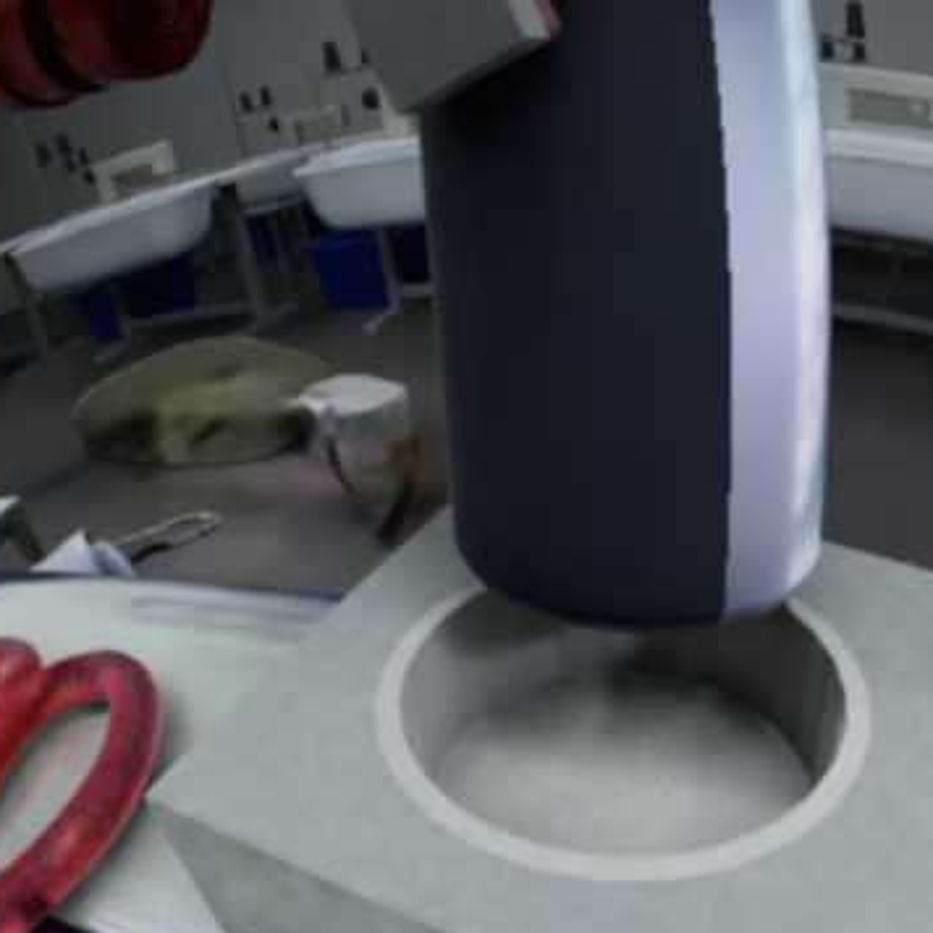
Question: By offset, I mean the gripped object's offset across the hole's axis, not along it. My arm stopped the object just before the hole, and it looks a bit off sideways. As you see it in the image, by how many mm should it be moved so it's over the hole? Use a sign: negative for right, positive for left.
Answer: +2.1 mm

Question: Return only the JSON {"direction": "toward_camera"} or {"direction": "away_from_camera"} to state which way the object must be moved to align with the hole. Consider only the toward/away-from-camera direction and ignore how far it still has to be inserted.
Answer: {"direction": "toward_camera"}

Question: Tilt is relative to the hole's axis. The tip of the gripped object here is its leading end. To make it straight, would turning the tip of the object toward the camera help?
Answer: No
